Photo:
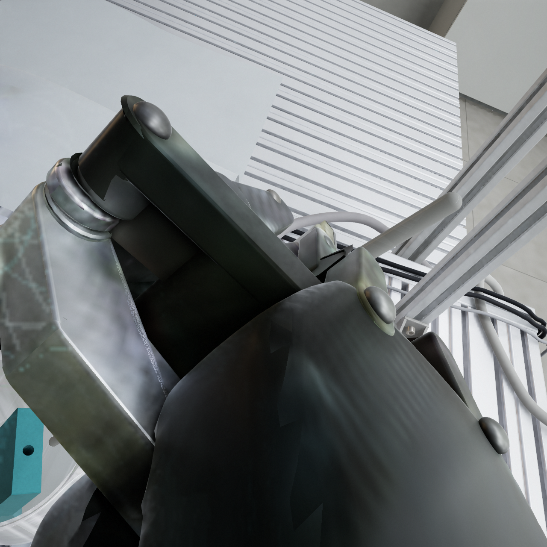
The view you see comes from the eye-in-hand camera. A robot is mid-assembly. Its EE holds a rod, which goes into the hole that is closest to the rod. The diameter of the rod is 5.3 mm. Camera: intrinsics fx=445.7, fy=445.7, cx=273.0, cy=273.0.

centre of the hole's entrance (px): (28, 450)
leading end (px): (51, 442)
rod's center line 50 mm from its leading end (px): (94, 417)
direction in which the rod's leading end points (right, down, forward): [-0.70, 0.47, 0.54]
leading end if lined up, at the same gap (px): (42, 436)
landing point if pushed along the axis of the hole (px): (37, 456)
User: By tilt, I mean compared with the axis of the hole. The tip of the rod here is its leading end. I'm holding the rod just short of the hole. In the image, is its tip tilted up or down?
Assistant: Up
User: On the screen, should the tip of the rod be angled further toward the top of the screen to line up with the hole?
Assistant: No
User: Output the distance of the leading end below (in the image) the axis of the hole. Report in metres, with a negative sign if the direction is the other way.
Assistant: +0.0019
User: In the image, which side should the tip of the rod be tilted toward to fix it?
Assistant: Right
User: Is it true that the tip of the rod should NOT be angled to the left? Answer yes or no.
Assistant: yes
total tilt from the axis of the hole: 6°
